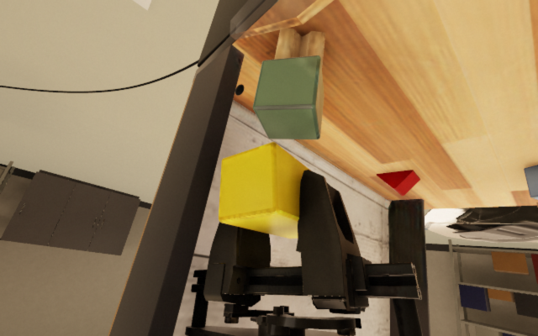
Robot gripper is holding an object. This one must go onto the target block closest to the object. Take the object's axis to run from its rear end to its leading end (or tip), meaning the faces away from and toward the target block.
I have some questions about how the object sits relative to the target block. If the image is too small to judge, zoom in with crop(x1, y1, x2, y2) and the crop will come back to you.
crop(170, 90, 350, 270)
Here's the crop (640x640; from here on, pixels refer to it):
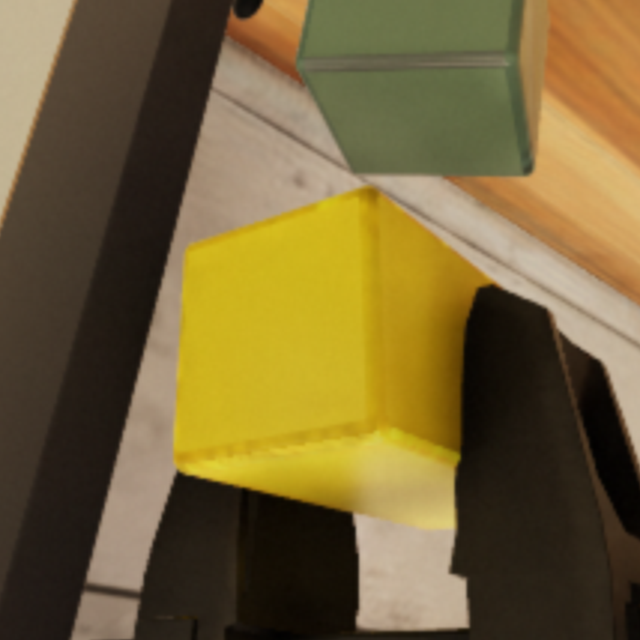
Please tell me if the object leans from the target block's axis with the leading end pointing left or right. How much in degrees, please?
10° left
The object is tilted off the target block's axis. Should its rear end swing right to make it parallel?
No
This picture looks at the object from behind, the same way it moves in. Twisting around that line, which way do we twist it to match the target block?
Clockwise.
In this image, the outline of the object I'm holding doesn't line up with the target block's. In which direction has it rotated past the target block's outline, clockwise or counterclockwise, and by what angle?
Counterclockwise, 19°.
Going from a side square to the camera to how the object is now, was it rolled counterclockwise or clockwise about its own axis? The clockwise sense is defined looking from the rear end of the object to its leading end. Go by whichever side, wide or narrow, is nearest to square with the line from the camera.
Counterclockwise
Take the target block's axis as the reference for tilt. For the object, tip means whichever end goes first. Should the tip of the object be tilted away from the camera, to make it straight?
No
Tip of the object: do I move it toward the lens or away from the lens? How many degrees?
Toward the lens, 3°
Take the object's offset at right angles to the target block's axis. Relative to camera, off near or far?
Far
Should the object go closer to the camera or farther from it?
Closer
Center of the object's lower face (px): [400, 293]
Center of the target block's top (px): [420, 127]
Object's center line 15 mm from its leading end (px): [404, 395]
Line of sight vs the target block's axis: 59°
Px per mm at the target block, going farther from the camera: 3.8
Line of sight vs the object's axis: 67°
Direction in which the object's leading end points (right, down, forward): [-0.01, -0.91, 0.41]
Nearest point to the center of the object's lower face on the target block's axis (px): [400, 260]
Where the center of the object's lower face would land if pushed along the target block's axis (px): [418, 170]
